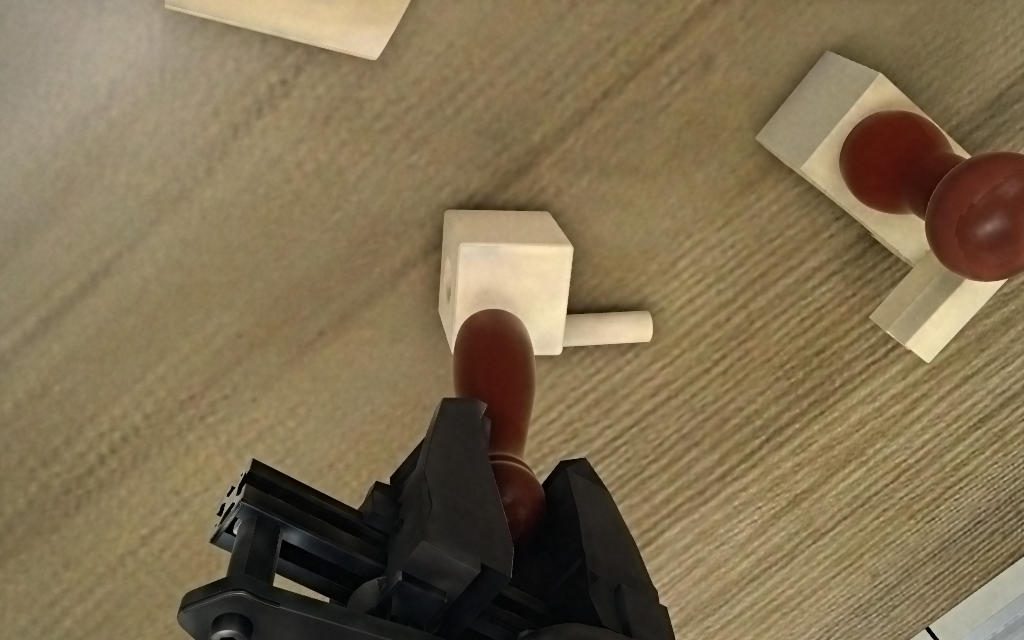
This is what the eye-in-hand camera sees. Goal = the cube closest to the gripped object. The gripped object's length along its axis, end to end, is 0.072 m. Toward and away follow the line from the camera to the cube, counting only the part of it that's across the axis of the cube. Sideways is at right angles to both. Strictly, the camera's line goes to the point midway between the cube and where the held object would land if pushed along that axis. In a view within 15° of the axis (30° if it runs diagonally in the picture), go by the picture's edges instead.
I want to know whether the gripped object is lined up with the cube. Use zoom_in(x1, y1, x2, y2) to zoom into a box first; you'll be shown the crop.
zoom_in(320, 130, 730, 540)
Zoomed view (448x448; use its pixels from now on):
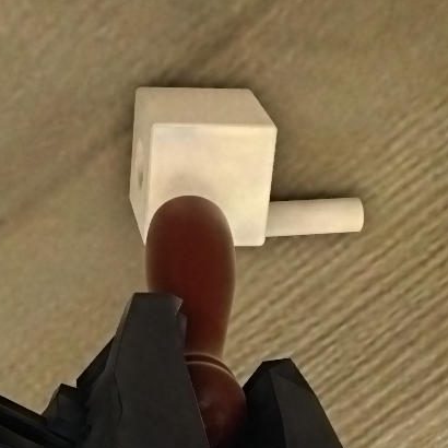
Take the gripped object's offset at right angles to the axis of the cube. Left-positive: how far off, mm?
7.9 mm
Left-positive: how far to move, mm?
-7.9 mm
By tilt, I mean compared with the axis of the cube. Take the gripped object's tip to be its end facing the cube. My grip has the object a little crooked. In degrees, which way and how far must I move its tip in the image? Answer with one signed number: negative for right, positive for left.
10°
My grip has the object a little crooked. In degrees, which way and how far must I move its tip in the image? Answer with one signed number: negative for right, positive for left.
10°
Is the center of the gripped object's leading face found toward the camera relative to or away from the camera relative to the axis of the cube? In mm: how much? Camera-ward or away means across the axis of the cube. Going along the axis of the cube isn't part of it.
away, 0.9 mm
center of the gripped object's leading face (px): [189, 228]
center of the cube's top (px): [210, 189]
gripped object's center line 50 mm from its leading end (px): [193, 366]
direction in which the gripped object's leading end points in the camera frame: [-0.03, -0.48, 0.87]
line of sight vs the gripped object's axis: 30°
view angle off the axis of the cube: 26°
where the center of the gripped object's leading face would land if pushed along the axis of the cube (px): [180, 206]
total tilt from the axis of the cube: 10°
